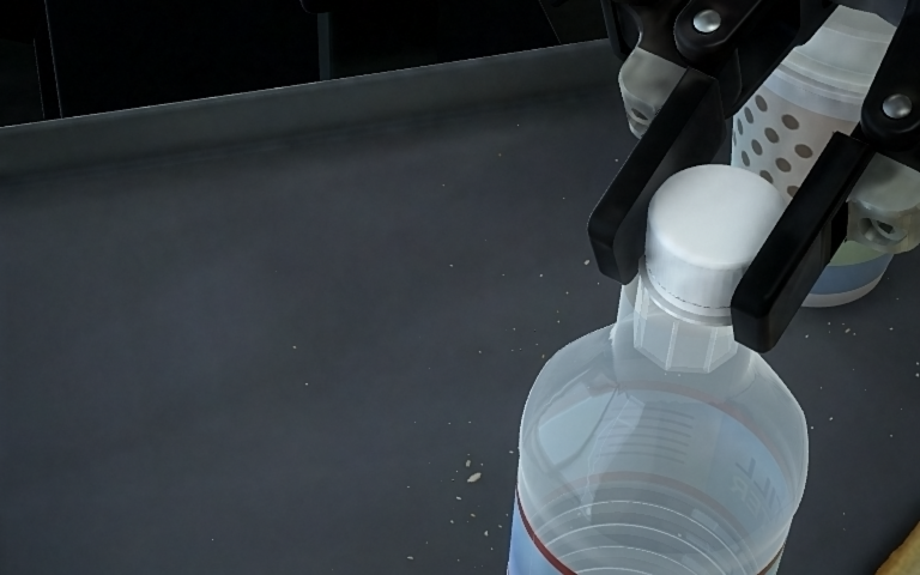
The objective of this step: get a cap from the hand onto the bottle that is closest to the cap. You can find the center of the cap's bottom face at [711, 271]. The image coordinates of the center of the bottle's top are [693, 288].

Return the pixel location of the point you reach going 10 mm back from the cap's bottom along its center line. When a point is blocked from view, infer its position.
[716, 235]
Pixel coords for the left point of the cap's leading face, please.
[639, 259]
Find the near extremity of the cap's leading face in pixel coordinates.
[700, 327]
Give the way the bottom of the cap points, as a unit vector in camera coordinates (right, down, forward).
[0.03, 0.65, 0.76]
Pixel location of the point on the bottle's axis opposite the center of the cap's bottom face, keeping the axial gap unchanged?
[699, 259]
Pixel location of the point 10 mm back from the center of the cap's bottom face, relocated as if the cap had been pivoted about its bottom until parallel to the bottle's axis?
[719, 232]
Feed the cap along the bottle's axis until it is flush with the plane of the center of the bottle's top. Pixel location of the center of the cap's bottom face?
[705, 300]
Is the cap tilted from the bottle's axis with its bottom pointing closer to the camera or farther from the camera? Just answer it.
Farther
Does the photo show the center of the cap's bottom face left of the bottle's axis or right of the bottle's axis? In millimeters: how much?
2.7 mm right
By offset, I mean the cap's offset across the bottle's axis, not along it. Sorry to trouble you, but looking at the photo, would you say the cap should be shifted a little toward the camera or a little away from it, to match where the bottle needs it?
away
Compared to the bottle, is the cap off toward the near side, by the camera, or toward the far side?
Toward the near side, 2.6 mm.
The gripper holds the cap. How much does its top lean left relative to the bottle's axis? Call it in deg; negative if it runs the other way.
3
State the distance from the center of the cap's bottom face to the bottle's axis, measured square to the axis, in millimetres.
3.7
